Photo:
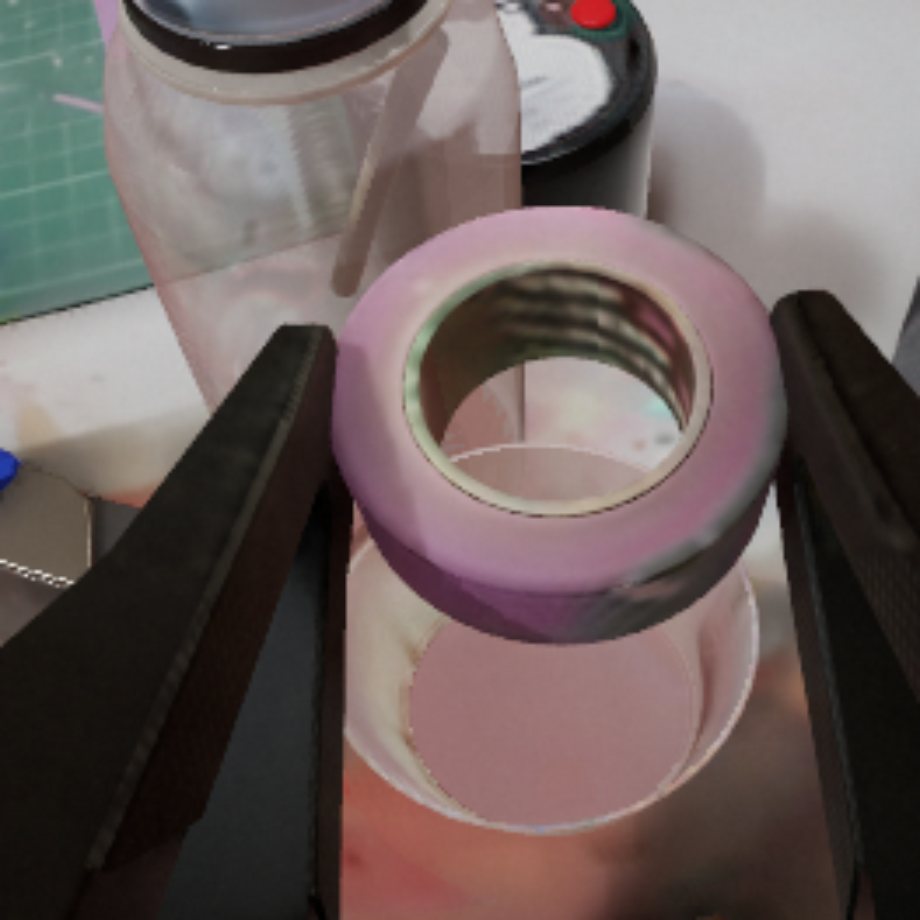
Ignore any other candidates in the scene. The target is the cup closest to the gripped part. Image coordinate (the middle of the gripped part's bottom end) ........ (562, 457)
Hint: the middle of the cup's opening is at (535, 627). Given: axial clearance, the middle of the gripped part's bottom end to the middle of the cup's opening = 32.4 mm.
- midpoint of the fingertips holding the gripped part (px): (555, 351)
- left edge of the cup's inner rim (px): (319, 633)
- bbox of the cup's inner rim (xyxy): [321, 446, 751, 822]
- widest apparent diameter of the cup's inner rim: 432 px
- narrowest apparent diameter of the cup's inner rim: 375 px
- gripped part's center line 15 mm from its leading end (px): (557, 389)
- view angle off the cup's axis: 16 degrees
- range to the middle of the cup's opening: 14.3 cm
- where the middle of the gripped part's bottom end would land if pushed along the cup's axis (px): (567, 556)
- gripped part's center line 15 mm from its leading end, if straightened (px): (558, 391)
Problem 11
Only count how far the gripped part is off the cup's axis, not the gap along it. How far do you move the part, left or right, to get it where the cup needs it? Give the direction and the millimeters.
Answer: 4.8 mm left
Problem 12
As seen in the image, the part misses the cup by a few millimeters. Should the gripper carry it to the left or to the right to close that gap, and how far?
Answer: To the left, 4.8 mm
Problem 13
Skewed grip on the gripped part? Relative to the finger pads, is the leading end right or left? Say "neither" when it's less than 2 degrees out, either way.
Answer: neither
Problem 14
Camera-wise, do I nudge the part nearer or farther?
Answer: nearer
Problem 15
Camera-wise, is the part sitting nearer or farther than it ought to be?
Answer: farther
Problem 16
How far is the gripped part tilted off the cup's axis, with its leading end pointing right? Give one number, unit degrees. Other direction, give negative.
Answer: 0
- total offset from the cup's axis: 10.8 mm
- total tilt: 1 degree
